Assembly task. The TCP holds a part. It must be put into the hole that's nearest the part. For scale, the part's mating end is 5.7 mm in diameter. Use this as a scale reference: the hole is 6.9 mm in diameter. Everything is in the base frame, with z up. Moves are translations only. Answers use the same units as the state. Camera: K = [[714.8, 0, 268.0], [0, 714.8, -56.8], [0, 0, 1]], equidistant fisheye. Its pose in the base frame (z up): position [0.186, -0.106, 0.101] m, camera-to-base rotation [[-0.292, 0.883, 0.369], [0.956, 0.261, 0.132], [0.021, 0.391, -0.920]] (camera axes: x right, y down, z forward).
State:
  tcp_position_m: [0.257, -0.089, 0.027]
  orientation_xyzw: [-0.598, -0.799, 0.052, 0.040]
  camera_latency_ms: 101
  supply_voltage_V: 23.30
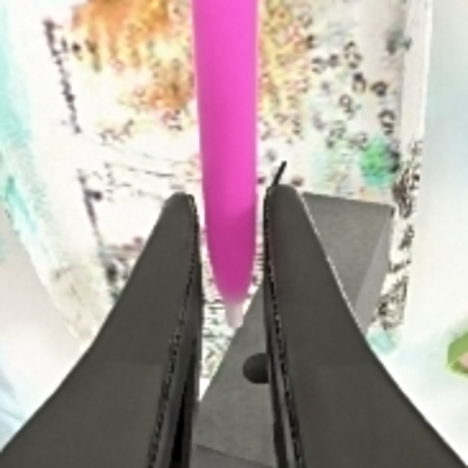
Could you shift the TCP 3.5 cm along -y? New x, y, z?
[0.257, -0.124, 0.027]
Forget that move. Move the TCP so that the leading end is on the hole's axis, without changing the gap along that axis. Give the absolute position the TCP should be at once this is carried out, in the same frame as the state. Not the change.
[0.256, -0.086, 0.029]
